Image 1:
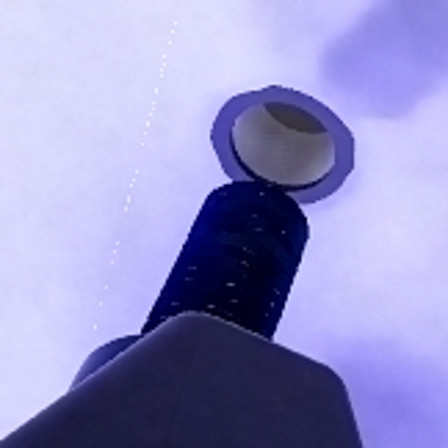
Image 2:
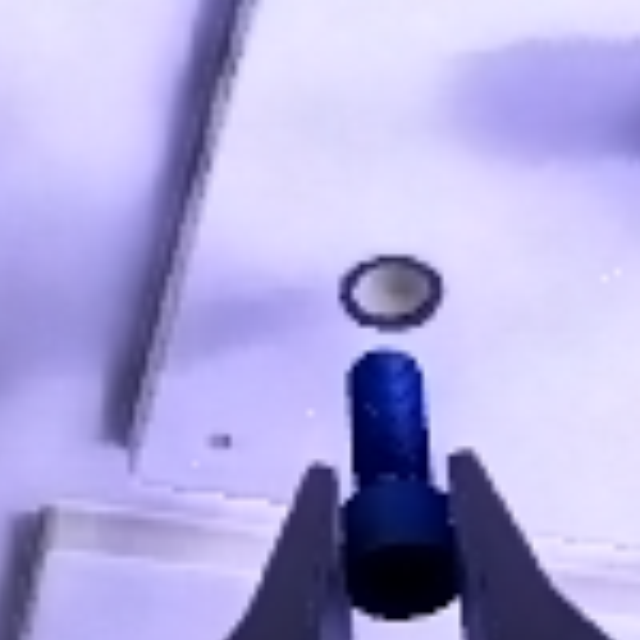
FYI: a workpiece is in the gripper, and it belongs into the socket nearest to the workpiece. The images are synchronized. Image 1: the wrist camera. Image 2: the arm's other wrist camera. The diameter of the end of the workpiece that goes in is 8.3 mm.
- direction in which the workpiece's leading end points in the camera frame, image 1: [0.37, -0.52, 0.77]
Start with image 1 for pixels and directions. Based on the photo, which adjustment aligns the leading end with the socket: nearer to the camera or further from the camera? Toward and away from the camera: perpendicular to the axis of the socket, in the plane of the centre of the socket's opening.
further
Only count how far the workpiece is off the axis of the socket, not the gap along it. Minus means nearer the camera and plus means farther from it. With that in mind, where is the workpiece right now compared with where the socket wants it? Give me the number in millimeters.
-2 mm
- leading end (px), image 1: (255, 221)
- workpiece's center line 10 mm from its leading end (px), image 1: (218, 307)
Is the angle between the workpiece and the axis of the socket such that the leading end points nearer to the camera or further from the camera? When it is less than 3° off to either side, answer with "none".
none
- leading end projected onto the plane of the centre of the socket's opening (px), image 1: (293, 135)
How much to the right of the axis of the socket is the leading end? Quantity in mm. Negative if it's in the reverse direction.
0
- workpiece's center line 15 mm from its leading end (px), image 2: (395, 479)
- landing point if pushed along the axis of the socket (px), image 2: (377, 296)
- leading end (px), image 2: (384, 374)
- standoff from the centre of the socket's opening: 12 mm
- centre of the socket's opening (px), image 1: (281, 147)
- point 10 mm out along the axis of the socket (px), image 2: (398, 356)
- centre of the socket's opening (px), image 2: (392, 294)
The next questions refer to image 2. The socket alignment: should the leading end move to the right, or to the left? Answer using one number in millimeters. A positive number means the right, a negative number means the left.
+2
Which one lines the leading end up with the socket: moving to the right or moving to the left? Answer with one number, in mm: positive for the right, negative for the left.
+2
